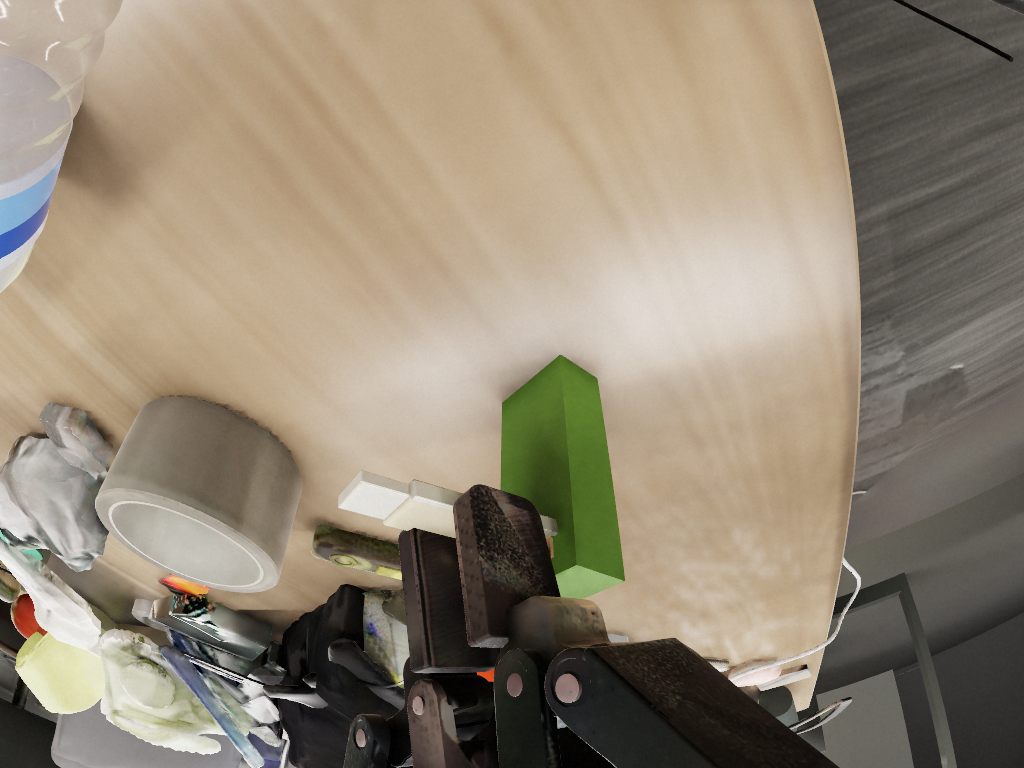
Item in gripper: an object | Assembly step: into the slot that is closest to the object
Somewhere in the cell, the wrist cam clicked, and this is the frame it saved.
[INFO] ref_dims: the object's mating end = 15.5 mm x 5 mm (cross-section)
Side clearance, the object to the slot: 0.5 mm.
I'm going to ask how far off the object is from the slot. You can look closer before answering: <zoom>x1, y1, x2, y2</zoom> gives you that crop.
<zoom>360, 400, 640, 680</zoom>
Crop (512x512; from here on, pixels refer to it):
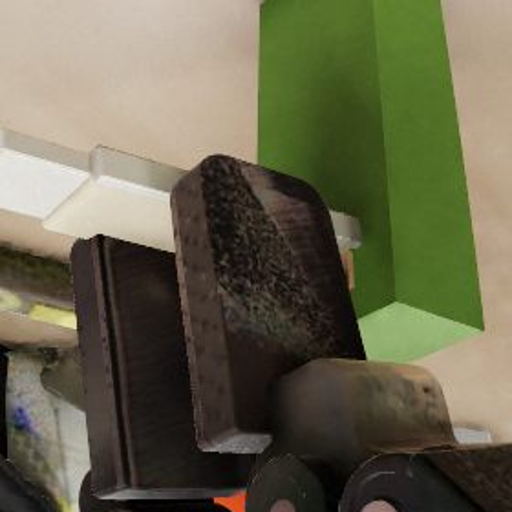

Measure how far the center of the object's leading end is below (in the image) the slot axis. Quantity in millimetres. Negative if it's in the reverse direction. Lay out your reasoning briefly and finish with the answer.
Leading end at [326, 252], slot at [310, 288]
Gap along the axis ≈ 0.3 mm
Pushed straight in, it lands at [327, 252]
Its miss has a component of 39.2 px up in the image
Scale that way ≈ 6.65 px/mm
Offset = 39.2 / 6.65 = 5.9 mm
=> -5.9

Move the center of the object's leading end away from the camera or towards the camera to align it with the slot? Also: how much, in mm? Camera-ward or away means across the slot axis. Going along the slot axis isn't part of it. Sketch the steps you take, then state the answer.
Leading end at [326, 252], slot at [310, 288]
Gap along the axis ≈ 0.3 mm
Pushed straight in, it lands at [327, 252]
Its miss has a component of 3.4 px towards the camera
Scale that way ≈ 4.03 px/mm
Offset = 3.4 / 4.03 = 0.8 mm
=> away, 0.8 mm

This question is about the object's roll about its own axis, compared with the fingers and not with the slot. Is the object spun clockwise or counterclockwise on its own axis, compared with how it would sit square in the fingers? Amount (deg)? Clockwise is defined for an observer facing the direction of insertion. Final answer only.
counterclockwise, 1°

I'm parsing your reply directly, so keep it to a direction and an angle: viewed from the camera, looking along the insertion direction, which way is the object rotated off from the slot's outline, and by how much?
counterclockwise 6°

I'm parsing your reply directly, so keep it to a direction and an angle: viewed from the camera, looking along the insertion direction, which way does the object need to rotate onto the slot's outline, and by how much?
clockwise 6°

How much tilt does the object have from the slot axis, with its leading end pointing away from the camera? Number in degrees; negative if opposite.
5

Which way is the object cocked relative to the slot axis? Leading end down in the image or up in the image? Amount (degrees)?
up, 7°

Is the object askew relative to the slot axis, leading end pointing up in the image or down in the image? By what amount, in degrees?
up, 7°
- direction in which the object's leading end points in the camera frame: [0.76, 0.34, 0.56]
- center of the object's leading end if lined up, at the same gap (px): [309, 287]
